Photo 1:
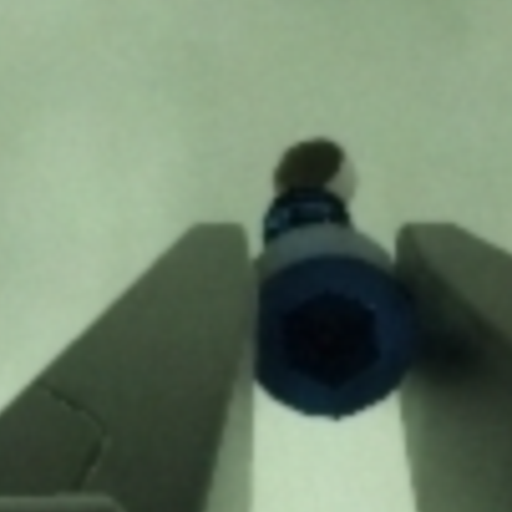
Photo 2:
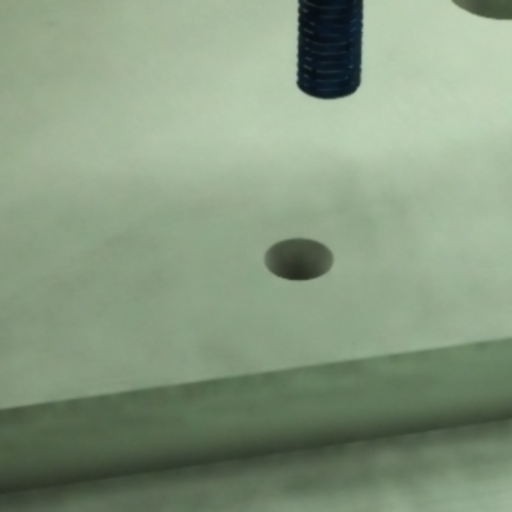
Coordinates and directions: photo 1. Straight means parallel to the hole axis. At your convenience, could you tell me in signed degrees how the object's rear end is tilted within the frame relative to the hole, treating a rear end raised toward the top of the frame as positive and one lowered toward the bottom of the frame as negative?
-2°
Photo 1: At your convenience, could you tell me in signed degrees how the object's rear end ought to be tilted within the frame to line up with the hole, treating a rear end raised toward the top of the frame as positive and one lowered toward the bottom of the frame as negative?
+2°
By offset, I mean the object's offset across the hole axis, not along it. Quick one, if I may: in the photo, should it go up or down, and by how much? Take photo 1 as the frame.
Down, 2 mm
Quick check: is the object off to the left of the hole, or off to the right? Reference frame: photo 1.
It's off to the left.
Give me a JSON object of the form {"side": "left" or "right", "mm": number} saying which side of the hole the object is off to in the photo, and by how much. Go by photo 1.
{"side": "left", "mm": 3}
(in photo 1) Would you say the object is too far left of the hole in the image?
Yes
